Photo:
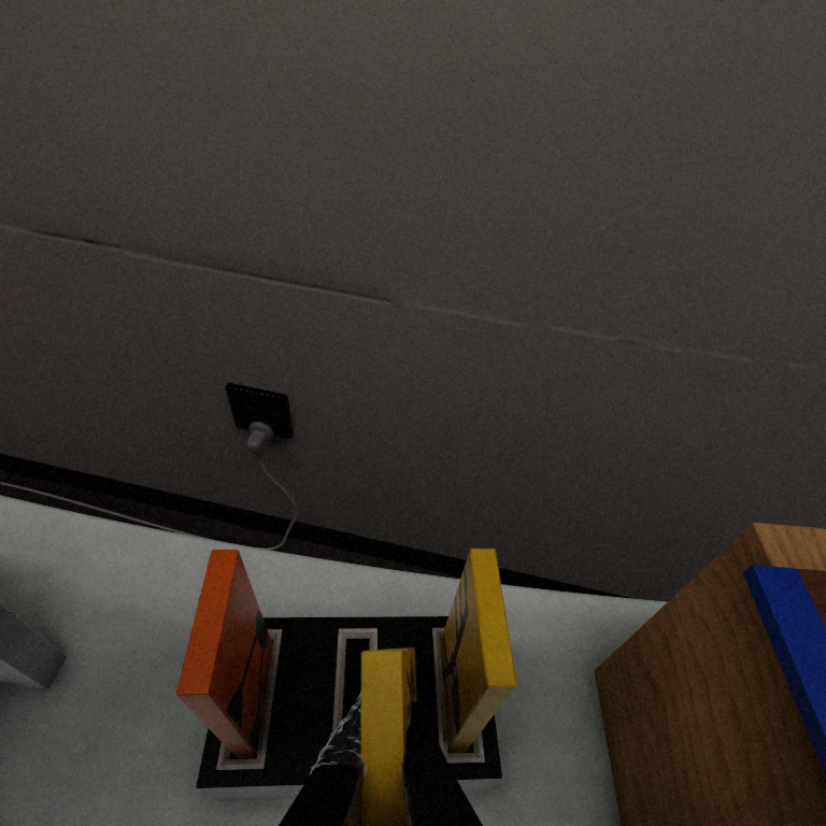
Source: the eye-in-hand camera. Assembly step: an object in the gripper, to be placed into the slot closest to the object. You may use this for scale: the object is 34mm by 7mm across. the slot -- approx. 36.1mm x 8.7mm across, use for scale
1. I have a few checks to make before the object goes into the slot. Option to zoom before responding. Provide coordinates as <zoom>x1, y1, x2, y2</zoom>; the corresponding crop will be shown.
<zoom>190, 356, 660, 826</zoom>
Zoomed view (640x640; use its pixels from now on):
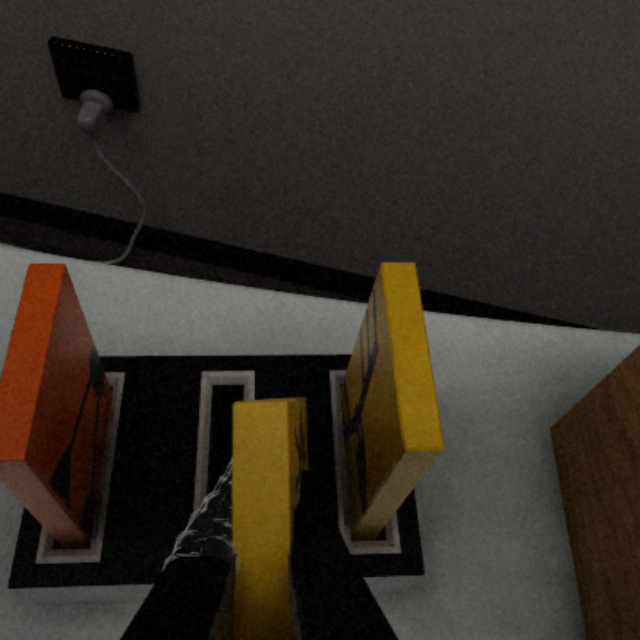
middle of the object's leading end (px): (293, 477)
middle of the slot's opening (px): (225, 457)
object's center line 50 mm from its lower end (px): (282, 509)
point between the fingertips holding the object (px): (272, 509)
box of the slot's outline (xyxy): [199, 378, 247, 549]
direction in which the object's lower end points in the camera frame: [0.03, 0.41, 0.91]
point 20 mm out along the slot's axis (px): (224, 432)
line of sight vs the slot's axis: 14°
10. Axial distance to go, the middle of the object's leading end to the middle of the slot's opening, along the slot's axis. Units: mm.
Can't tell exactly when looking along the axis: probably 3 to 23 mm. A look from the side would settle it.
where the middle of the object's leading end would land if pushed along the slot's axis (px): (291, 485)
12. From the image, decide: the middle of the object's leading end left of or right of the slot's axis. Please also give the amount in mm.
right, 16.4 mm
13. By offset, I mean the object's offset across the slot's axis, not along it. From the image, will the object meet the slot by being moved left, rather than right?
Yes
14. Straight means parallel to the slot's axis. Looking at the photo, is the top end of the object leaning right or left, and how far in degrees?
Left, 6°
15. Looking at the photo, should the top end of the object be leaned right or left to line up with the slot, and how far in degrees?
Right, 6°
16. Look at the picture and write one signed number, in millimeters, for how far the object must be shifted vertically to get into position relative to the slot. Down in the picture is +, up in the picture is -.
-6.0 mm
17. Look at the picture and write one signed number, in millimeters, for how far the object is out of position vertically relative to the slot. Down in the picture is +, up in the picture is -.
+6.0 mm
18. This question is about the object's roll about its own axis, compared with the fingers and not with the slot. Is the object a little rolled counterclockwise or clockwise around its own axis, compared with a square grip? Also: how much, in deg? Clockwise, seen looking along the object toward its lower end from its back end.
counterclockwise, 1°
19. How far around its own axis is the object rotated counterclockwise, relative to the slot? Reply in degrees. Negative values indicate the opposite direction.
0
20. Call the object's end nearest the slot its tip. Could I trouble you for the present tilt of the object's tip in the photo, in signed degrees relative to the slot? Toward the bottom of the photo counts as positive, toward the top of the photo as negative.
-18°
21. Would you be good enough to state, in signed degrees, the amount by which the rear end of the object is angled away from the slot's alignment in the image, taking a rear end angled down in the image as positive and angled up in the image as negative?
+18°
